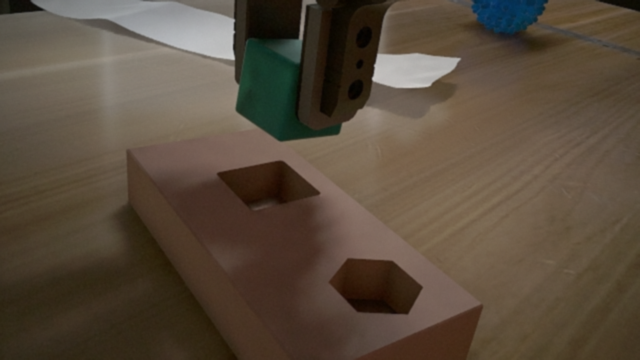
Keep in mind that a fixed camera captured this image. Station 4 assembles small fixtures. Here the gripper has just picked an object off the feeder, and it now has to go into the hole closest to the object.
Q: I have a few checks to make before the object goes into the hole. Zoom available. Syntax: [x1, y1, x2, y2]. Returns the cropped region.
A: [120, 50, 370, 300]
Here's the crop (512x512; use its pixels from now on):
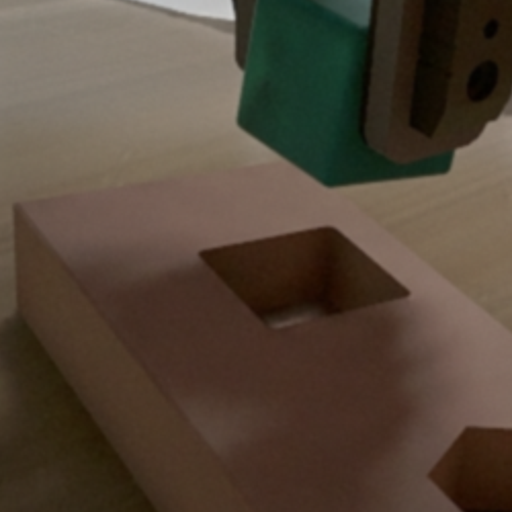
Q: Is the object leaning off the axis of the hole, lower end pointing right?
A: No
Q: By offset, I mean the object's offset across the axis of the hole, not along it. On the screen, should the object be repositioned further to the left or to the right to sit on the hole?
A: It should be repositioned further to the left.
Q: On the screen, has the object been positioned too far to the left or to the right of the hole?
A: It has been positioned too far to the right.
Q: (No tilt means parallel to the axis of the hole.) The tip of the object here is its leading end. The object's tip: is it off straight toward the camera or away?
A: Toward, by 3.7°.
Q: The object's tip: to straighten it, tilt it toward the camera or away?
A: Away, by 3.7°.
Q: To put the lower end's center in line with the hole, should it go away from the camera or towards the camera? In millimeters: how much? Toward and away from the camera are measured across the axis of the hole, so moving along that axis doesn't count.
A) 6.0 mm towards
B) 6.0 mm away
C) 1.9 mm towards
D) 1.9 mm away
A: C
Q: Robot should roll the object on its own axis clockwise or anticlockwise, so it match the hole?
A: clockwise
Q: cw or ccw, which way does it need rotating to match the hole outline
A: cw
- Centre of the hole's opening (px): (303, 273)
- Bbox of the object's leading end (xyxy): [231, 117, 452, 191]
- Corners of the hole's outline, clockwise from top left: (194, 251), (332, 224), (414, 295), (269, 329)
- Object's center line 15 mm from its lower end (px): (360, 65)
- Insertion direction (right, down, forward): [-0.12, 0.87, 0.48]
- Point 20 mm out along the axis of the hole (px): (313, 168)
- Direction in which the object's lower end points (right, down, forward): [-0.21, 0.88, 0.42]
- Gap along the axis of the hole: 22.7 mm
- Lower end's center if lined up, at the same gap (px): (314, 153)
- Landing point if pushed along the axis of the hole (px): (330, 270)
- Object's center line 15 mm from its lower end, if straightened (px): (351, 66)
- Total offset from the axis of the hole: 4.9 mm
